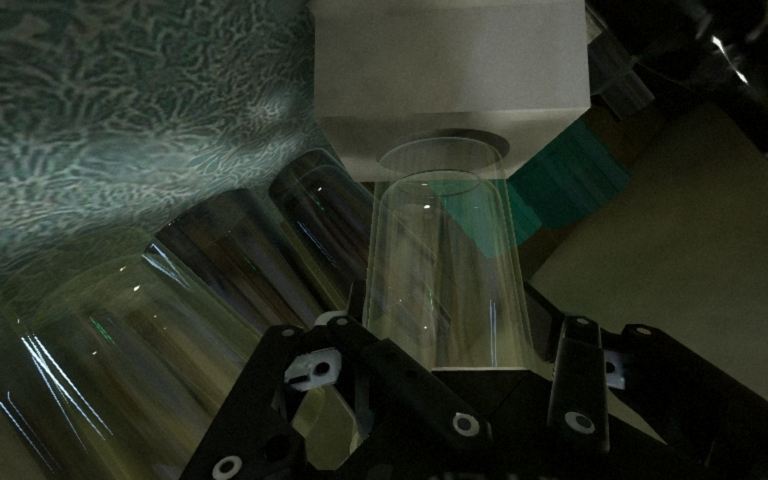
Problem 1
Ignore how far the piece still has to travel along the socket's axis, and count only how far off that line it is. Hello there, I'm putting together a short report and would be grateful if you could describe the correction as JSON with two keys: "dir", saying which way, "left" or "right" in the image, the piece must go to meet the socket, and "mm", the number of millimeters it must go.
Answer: {"dir": "right", "mm": 1.6}
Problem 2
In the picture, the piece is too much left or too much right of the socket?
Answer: Too much left
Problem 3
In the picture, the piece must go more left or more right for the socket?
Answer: More right
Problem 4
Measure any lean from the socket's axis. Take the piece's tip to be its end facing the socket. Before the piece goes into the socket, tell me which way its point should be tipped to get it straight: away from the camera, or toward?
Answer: Toward
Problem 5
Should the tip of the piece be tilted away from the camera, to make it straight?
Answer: No
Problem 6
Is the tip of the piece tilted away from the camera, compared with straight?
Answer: Yes
